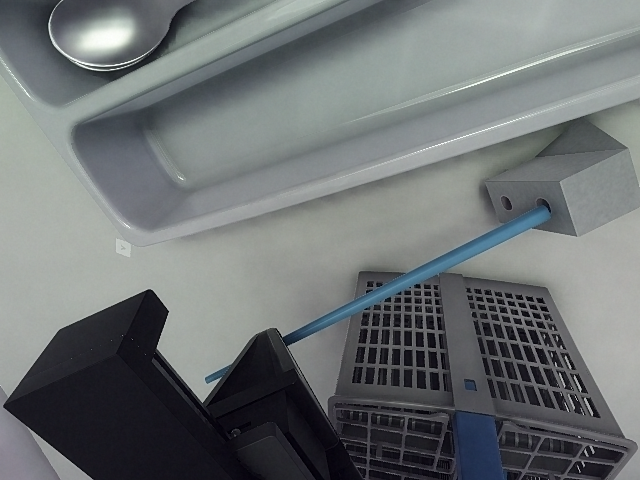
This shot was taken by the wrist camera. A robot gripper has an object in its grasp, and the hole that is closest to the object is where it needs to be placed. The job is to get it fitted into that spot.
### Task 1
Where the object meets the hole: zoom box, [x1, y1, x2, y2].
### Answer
[490, 160, 600, 270]
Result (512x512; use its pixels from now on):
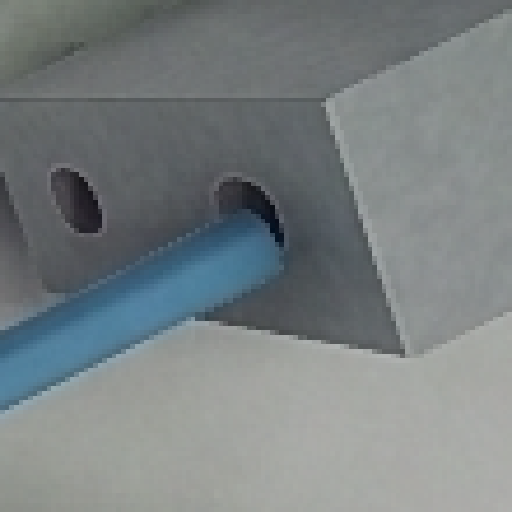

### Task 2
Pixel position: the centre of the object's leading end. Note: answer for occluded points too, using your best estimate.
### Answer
[259, 242]

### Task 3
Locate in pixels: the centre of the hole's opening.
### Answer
[248, 217]

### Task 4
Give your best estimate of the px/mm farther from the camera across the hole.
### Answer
5.7

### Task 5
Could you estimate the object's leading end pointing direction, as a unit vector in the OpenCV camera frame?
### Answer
[0.90, -0.44, 0.03]

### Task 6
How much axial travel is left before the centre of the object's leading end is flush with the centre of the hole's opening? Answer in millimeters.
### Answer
2.2 mm

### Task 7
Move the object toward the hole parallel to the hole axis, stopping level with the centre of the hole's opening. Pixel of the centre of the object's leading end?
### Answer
[278, 233]

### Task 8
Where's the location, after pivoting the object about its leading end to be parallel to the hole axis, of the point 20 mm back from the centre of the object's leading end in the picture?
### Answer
[89, 325]

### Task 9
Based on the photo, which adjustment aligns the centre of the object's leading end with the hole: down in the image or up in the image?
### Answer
Up

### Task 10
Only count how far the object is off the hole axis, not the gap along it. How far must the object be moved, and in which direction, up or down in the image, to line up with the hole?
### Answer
2.8 mm up

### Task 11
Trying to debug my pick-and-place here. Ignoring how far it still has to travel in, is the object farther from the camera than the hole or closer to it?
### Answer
Closer

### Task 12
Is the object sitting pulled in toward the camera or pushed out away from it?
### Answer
Pulled in toward the camera, 2.8 mm.

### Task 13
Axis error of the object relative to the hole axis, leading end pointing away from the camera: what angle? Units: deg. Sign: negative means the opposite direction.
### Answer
0

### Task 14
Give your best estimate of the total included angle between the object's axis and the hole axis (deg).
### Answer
1
